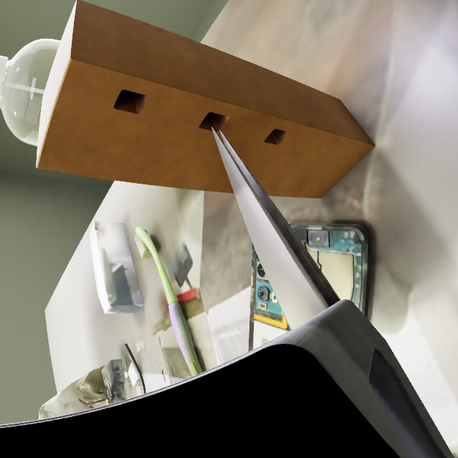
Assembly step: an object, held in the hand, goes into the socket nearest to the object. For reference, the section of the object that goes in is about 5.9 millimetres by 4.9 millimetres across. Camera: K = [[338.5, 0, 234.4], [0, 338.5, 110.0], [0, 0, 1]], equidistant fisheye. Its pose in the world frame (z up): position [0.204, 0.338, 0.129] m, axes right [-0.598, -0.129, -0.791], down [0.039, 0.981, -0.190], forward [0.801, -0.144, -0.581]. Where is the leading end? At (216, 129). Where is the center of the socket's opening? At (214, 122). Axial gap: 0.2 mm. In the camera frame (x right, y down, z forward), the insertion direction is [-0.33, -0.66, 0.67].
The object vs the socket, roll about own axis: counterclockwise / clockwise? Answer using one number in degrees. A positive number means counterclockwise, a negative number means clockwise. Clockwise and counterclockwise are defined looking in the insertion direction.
-10

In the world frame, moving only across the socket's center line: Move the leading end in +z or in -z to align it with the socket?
+z

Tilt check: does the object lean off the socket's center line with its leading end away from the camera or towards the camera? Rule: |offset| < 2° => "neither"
neither

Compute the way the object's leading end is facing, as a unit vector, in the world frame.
[0.75, -0.66, 0.02]

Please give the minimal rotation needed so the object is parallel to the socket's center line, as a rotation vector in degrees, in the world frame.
[1, 1, -3]

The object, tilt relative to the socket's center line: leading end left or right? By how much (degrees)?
left, 3°

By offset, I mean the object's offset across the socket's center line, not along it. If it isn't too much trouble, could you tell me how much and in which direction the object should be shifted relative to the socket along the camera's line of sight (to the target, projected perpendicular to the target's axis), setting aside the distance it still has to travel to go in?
2.7 mm toward the camera

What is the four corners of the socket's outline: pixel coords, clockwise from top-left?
(209, 111), (230, 117), (218, 132), (197, 127)

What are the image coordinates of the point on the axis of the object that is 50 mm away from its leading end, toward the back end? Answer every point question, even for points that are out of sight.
(303, 292)

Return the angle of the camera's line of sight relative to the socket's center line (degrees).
48°

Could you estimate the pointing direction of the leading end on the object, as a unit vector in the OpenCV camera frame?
[-0.38, -0.63, 0.68]

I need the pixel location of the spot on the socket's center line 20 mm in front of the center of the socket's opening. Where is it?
(238, 180)

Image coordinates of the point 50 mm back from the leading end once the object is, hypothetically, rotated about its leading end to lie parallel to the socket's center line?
(291, 299)

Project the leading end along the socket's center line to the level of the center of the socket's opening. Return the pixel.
(215, 128)
